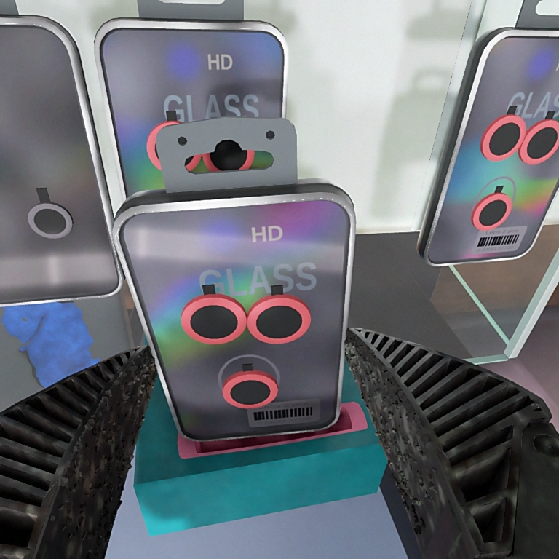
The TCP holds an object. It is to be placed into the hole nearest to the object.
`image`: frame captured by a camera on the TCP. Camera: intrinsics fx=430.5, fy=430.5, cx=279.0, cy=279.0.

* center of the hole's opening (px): [274, 428]
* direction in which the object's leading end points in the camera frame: [0.04, 0.78, 0.63]
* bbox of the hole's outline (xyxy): [194, 406, 350, 453]
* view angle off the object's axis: 32°
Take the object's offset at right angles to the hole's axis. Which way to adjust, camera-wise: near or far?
Far.
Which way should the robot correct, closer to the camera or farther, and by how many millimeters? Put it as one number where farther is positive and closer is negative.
+1.3 mm
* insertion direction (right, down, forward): [-0.04, 0.80, 0.60]
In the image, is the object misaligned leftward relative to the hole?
Yes
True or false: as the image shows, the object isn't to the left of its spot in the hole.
False
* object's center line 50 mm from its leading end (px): [248, 327]
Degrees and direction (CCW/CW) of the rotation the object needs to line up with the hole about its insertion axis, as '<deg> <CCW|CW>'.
7 CCW
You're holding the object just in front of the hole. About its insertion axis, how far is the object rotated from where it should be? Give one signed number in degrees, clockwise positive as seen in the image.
+7°
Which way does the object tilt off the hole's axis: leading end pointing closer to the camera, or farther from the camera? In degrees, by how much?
farther, 2°
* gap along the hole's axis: 2.6 mm
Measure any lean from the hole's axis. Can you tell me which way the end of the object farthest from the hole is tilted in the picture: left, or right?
Left
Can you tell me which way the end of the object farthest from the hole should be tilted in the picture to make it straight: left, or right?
Right
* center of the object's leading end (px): [260, 427]
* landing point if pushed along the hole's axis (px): [260, 431]
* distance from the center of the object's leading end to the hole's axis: 5.4 mm
